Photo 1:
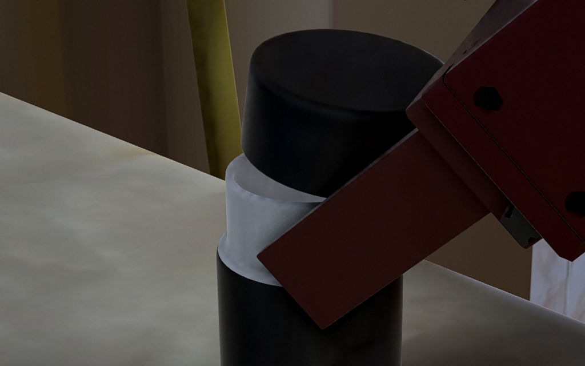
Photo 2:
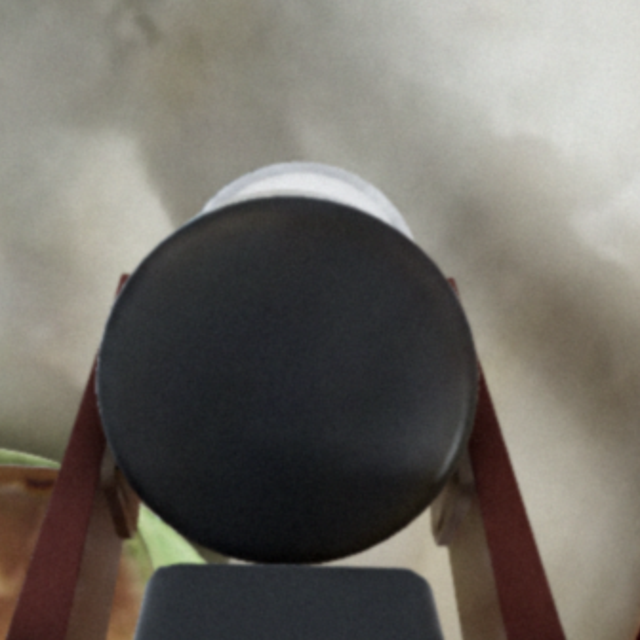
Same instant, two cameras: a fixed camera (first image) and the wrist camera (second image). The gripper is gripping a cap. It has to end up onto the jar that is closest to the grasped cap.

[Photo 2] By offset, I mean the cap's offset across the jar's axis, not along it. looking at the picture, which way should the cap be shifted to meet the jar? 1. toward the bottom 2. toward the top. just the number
2

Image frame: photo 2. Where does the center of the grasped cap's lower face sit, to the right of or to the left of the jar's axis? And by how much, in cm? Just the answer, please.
left, 0.30 cm

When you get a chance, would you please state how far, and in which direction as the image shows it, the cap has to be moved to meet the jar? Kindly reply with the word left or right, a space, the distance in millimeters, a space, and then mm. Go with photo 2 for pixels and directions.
right 3.0 mm

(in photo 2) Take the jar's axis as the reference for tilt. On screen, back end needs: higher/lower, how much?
Higher, 8.6°

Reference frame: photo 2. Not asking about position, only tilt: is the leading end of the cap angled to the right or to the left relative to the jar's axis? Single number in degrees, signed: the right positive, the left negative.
1.3

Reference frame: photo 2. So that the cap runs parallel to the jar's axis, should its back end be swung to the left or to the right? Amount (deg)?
right, 1.3 degrees
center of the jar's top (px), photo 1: (308, 169)
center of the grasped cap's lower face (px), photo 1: (342, 152)
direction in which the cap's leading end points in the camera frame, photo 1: [-0.12, 0.88, 0.47]
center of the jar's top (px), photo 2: (301, 281)
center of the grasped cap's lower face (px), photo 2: (284, 344)
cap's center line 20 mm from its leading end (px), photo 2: (286, 383)
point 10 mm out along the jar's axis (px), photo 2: (304, 283)
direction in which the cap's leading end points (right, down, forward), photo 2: [0.01, -0.12, 0.99]
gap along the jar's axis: 0.72 cm
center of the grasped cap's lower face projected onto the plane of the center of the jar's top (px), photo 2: (283, 339)
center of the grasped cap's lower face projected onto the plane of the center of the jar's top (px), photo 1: (342, 179)

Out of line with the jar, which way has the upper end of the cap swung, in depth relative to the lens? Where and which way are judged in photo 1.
Toward the lens

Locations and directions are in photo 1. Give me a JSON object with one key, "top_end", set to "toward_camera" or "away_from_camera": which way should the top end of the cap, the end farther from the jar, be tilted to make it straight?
{"top_end": "away_from_camera"}
